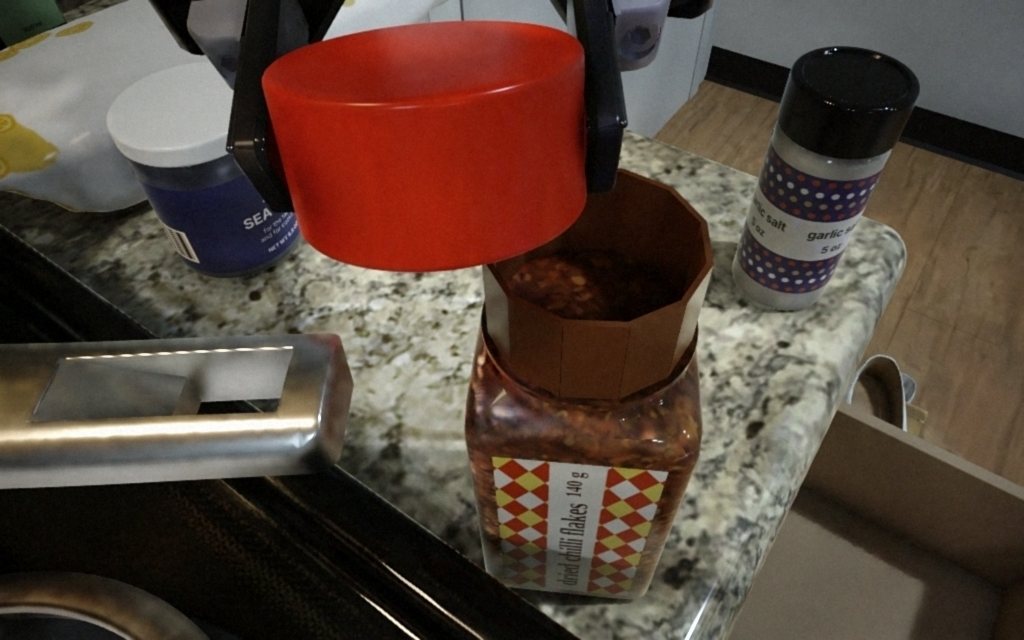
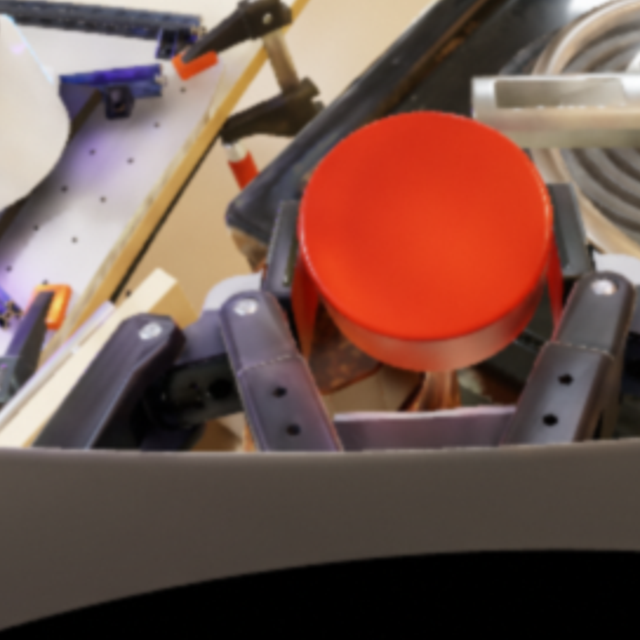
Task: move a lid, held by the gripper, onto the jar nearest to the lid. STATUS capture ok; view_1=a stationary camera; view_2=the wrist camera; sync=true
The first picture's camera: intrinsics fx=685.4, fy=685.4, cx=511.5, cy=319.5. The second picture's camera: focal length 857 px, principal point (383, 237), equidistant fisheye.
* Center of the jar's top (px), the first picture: (595, 238)
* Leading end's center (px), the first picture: (443, 205)
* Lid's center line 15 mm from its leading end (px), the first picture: (433, 130)
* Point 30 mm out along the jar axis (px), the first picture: (607, 116)
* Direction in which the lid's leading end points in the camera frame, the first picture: [0.07, 0.82, 0.57]
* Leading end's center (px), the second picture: (431, 264)
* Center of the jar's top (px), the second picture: (317, 311)
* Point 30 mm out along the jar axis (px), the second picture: (290, 241)
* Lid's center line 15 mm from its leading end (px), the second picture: (428, 242)
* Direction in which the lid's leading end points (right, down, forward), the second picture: [0.11, 0.37, 0.92]
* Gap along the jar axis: 13.1 mm
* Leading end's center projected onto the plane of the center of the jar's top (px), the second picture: (436, 294)
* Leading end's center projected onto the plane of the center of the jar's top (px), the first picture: (450, 253)
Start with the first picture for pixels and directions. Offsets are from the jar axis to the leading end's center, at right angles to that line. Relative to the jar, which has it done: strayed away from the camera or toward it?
toward
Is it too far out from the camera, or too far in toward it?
Too far in toward the camera, 3.4 mm.
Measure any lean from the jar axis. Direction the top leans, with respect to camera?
Away from the camera.
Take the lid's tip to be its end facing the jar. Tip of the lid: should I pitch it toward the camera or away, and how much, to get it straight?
Away, 16°
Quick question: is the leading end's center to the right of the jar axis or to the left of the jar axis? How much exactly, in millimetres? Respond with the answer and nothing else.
Left, 30.7 mm
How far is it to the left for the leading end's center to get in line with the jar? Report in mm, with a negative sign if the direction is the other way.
-30.7
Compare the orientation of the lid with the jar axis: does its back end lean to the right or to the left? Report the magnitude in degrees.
Left, 2°
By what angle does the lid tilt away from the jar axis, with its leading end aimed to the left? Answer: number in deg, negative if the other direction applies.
-2
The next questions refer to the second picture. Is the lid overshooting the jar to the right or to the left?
right
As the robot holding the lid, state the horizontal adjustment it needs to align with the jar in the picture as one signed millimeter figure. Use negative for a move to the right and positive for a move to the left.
+30.6 mm
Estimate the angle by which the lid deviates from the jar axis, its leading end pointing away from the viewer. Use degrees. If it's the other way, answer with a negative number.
16
